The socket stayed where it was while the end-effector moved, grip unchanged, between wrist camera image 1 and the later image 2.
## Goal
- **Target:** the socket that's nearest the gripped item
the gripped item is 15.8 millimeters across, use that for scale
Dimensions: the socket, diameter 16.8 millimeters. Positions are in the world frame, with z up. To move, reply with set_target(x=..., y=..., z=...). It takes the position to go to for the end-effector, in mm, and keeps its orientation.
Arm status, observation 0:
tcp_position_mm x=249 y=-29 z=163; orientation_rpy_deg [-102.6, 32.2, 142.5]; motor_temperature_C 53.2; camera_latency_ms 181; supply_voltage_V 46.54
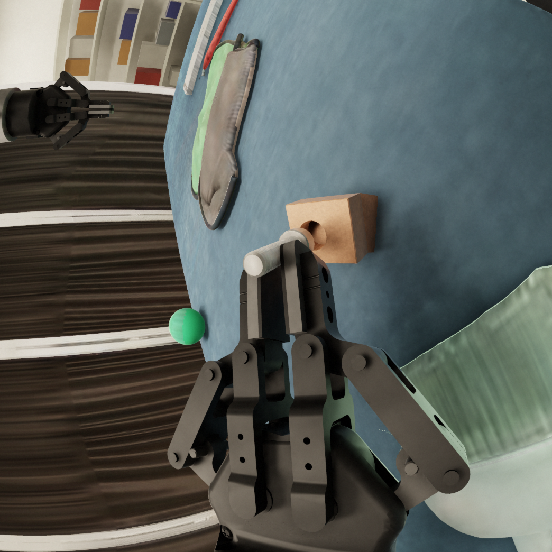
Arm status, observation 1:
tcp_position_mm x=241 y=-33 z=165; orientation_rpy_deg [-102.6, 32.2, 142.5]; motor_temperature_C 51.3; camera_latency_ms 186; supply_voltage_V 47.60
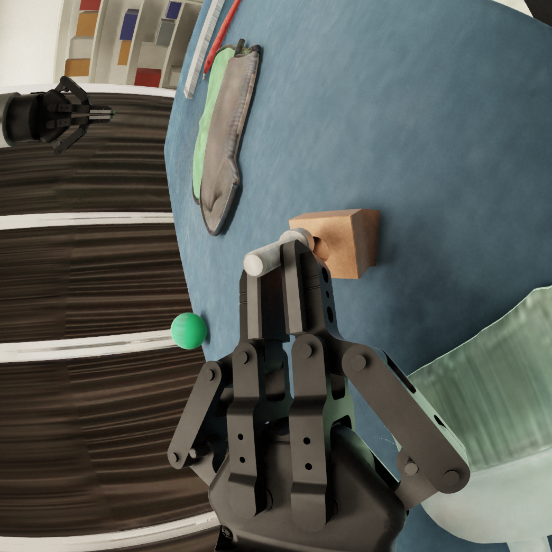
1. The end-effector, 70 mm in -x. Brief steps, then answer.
Now at x=241 y=-33 z=165
Move by x=-70 y=0 z=0
x: 241 - 70 = 171
y: -33 + 0 = -33
z: 165 + 0 = 165
=> set_target(x=171, y=-33, z=165)
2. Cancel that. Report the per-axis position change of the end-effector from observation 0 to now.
x=-8 y=-4 z=2
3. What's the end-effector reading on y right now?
-33 mm
